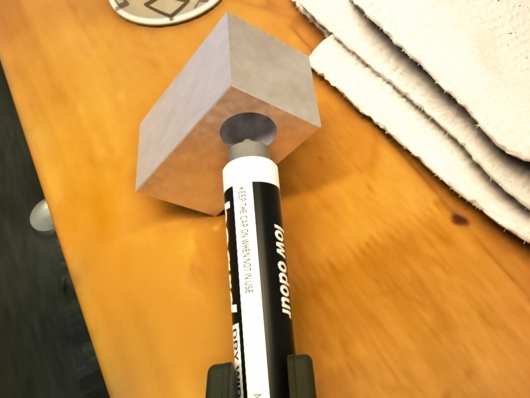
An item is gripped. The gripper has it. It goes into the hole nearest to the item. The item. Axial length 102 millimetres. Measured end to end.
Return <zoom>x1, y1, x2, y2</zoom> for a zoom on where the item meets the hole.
<zoom>120, 90, 370, 340</zoom>
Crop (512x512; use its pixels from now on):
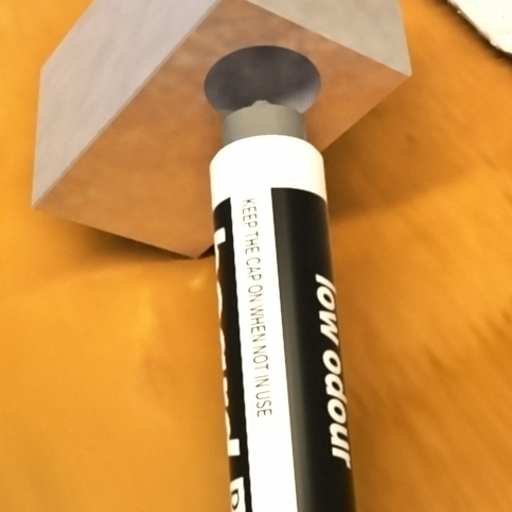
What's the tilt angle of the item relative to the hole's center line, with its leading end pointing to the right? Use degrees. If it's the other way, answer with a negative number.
0
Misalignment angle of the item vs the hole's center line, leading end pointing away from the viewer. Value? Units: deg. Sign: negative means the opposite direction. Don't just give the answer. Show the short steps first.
Leading end at [261, 101]
50 mm back along its center line: [286, 403]
If it were straight, that would be at [282, 382]
The difference has a component of 26.7 px away from the viewer
At about 2.92 px/mm, that's 26.7 / 2.92 = 9.1 mm
Its back end leans asin(9.1 / 50) = 10° that way, so its leading end points toward the viewer
Answer: -10
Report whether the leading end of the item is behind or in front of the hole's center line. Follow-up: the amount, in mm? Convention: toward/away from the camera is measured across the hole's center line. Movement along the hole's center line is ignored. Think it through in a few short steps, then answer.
Leading end at [261, 101], hole at [262, 86]
Gap along the axis ≈ 0.4 mm
Pushed straight in, it lands at [261, 99]
Its miss has a component of 12.5 px away from the viewer
Scale that way ≈ 4.0 px/mm
Offset = 12.5 / 4.0 = 3.1 mm
Answer: 3.1 mm behind
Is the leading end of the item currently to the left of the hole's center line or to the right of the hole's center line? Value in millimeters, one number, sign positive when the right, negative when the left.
-0.4
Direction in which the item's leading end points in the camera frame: [-0.08, -0.92, 0.38]
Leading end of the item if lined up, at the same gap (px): [263, 88]
